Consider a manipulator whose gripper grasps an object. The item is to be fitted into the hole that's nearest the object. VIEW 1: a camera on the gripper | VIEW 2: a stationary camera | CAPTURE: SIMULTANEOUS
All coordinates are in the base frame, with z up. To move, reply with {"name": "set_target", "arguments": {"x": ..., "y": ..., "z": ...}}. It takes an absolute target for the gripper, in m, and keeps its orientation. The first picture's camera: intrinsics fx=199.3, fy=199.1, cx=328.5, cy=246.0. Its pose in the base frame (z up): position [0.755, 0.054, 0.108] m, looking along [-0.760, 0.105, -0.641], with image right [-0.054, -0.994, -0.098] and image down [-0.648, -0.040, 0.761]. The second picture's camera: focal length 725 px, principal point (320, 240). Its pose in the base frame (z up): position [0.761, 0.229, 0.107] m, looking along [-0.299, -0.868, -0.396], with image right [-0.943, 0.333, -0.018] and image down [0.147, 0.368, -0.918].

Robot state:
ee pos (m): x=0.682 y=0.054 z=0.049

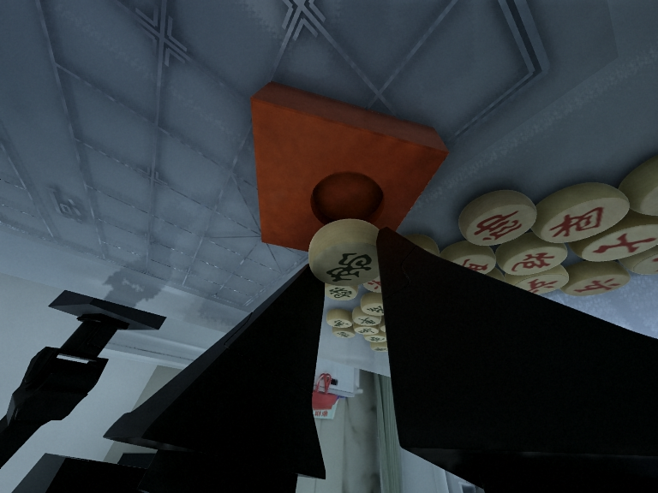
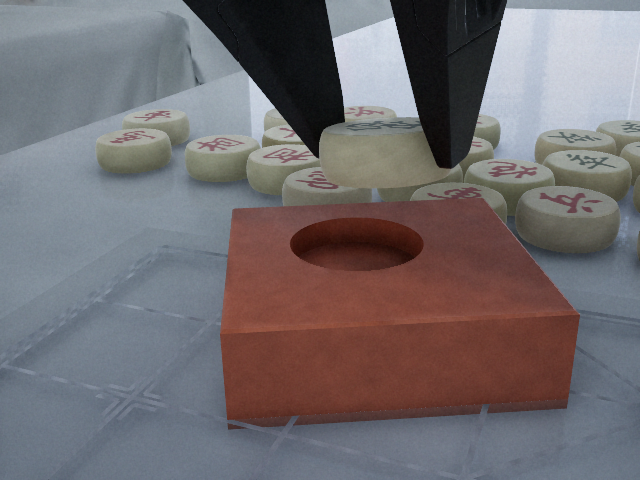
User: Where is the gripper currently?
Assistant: x=0.682 y=0.054 z=0.049
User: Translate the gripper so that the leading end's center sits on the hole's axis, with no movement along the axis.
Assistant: {"name": "set_target", "arguments": {"x": 0.691, "y": 0.055, "z": 0.049}}
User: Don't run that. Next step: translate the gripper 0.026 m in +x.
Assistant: {"name": "set_target", "arguments": {"x": 0.708, "y": 0.054, "z": 0.049}}
